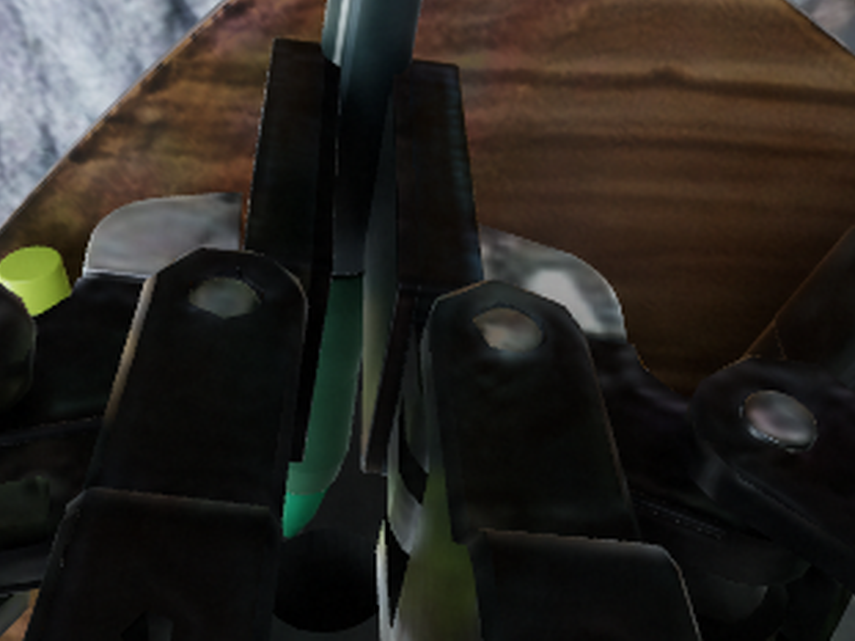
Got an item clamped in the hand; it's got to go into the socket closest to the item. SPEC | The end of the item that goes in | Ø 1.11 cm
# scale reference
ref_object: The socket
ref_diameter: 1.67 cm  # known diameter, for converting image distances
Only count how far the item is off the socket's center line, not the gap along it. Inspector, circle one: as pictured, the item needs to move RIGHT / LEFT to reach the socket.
Right
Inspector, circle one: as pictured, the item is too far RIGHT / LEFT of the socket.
Left
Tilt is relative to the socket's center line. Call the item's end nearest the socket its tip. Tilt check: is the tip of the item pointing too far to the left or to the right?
left
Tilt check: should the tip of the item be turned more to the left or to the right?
right
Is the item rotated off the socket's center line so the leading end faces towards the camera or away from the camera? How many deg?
away, 5°
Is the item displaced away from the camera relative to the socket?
Yes
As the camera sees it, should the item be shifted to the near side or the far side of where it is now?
the near side
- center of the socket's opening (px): [325, 578]
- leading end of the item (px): [289, 532]
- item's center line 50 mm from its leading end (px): [339, 220]
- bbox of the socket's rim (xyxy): [259, 529, 391, 632]
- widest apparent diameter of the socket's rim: 132 px
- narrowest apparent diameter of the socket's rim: 103 px
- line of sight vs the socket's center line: 43°
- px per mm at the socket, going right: 7.9
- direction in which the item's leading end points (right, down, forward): [-0.14, 0.85, 0.51]
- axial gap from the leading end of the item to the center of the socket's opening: 2 mm
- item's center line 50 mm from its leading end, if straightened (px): [271, 198]
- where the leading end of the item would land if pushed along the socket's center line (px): [289, 545]
